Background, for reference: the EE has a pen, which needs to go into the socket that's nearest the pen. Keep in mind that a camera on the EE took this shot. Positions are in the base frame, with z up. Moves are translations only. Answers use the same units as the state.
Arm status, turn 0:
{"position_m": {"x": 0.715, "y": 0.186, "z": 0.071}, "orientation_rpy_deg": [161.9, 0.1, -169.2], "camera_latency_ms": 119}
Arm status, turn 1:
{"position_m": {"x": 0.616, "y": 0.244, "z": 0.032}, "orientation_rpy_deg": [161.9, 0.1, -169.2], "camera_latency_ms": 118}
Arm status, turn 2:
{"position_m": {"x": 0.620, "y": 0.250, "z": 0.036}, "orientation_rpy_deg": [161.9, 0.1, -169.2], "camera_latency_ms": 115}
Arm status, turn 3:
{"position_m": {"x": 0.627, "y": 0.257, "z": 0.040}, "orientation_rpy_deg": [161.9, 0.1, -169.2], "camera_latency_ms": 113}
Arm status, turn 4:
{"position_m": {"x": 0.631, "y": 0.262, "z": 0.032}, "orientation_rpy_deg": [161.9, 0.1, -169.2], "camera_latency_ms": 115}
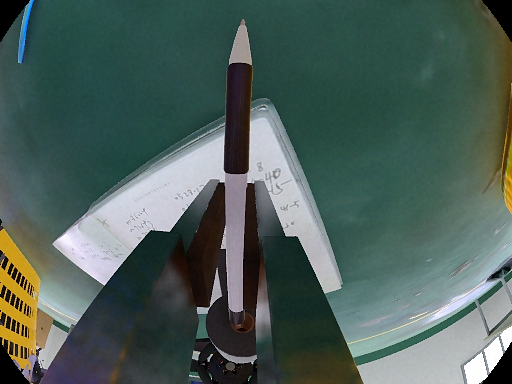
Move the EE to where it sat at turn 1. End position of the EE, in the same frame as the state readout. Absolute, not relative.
{"x": 0.616, "y": 0.244, "z": 0.032}

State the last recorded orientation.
[161.9, 0.1, -169.2]
